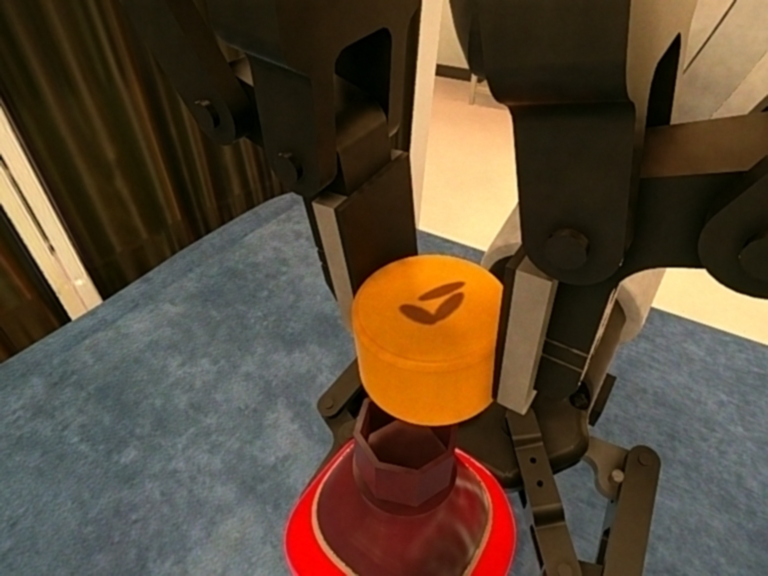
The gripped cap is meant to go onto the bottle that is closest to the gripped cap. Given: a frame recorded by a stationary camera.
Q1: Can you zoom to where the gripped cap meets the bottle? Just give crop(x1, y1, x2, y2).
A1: crop(280, 230, 560, 510)
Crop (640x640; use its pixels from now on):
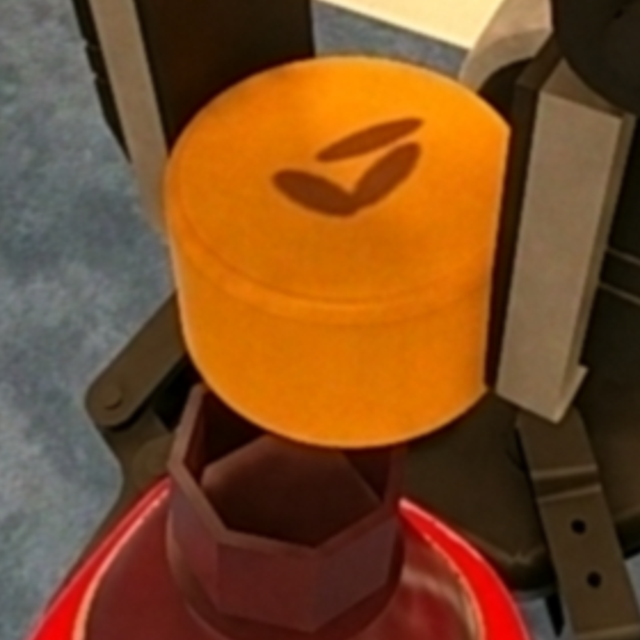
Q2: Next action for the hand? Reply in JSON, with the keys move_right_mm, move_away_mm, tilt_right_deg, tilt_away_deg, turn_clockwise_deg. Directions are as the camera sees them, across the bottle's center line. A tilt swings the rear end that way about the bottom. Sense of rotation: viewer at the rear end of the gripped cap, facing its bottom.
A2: {"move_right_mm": -4.2, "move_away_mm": -3.6, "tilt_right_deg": 4, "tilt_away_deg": 3, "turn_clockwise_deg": 0}
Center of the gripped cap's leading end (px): (345, 302)
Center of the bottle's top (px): (290, 446)
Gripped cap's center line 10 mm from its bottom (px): (344, 230)
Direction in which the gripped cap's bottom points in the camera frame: [0.07, 0.73, 0.68]
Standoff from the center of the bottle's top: 19 mm
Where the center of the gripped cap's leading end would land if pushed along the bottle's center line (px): (333, 421)
